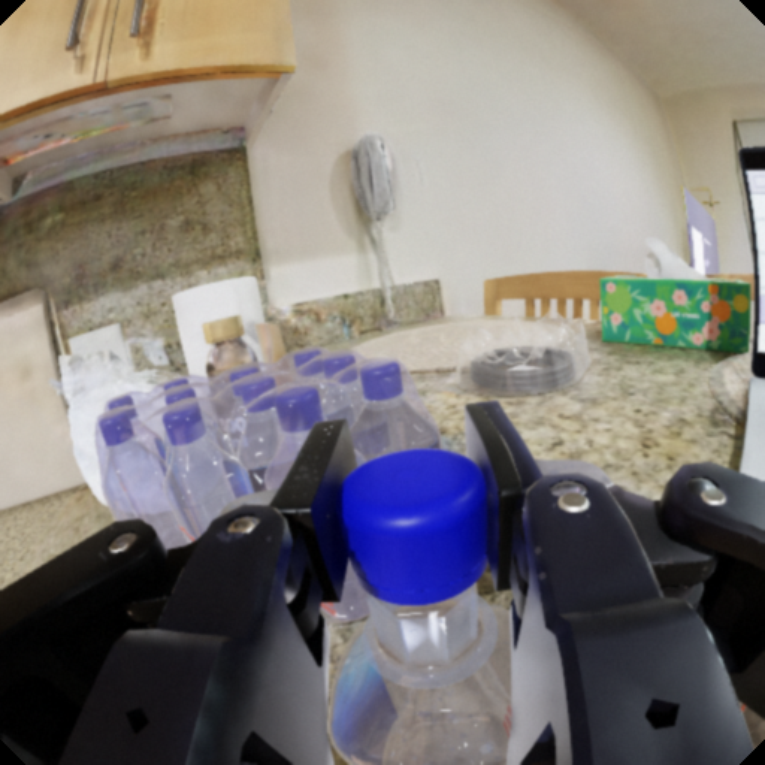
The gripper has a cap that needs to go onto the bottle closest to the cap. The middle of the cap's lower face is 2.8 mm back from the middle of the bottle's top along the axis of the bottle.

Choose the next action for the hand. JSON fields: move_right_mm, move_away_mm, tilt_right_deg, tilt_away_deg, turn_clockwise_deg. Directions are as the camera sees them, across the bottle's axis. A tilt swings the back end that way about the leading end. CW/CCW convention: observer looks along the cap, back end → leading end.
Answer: {"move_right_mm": -0.5, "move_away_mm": -4.9, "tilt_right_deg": 1, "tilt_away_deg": -3, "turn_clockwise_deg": 0}
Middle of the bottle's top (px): (421, 581)
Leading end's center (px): (420, 556)
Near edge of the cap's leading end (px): (427, 605)
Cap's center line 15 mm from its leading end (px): (412, 499)
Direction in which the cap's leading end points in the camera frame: [0.16, 0.96, 0.22]
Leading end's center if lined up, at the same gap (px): (420, 572)
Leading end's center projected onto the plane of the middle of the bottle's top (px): (422, 565)
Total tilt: 3 deg
